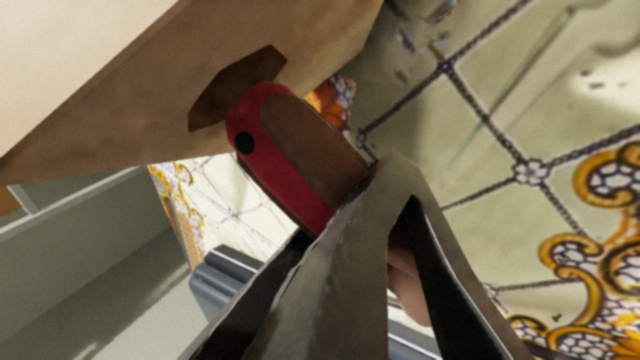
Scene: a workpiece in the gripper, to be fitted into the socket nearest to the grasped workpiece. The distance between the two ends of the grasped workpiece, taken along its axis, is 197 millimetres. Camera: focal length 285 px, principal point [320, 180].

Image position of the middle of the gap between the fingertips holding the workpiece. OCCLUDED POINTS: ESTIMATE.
[362, 190]

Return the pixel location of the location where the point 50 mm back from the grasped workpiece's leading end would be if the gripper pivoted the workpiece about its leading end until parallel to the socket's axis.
[346, 230]

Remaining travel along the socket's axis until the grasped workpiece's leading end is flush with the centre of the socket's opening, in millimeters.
2.0 mm

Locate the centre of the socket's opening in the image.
[237, 91]

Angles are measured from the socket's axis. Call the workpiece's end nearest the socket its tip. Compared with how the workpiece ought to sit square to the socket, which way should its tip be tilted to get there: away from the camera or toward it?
Toward it

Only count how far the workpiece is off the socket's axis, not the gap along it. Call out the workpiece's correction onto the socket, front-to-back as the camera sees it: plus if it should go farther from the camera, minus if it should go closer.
-5.1 mm

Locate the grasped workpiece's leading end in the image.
[245, 101]

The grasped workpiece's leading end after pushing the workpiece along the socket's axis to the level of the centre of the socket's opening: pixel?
[241, 95]

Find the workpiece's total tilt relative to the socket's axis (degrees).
6°
